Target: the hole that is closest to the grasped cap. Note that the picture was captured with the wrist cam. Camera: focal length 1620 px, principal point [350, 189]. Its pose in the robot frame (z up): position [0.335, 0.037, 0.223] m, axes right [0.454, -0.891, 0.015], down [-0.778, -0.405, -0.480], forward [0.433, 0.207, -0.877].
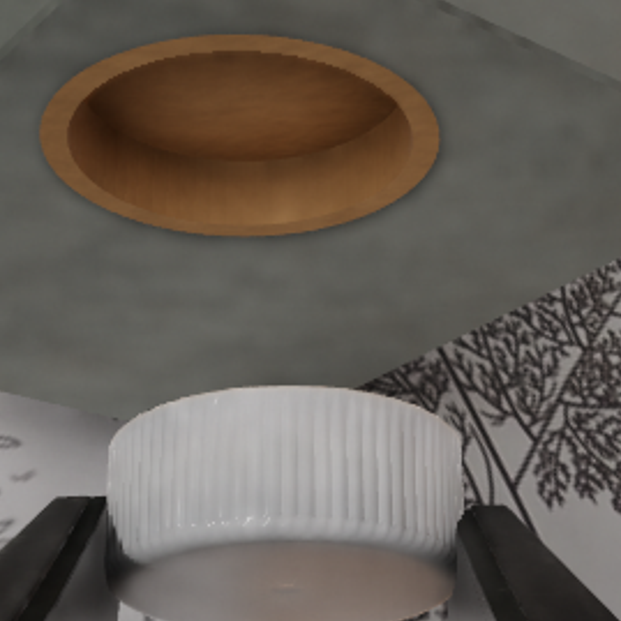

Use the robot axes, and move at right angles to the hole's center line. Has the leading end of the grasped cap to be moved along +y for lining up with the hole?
Yes

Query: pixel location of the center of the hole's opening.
[241, 146]

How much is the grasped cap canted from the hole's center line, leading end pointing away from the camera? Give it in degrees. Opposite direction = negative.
1

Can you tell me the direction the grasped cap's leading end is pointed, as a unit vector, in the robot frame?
[0.88, 0.47, -0.02]

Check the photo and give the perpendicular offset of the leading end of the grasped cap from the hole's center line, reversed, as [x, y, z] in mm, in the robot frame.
[-1.9, 3.6, 8.4]

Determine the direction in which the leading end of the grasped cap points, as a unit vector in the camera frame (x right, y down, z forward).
[-0.02, -0.87, 0.50]

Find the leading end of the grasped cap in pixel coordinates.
[285, 453]

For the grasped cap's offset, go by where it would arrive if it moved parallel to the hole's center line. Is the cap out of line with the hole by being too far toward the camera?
No

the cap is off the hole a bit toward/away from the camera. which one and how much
away, 8.3 mm

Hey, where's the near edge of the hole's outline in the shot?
[239, 50]

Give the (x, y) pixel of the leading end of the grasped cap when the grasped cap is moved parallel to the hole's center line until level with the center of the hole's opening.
[285, 187]

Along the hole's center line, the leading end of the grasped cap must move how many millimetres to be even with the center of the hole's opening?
28.4 mm

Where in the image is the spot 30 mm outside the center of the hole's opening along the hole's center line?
[237, 439]

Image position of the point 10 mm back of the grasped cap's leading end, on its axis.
[286, 558]

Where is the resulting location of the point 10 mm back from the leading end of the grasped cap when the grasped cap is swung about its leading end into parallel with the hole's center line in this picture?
[285, 559]
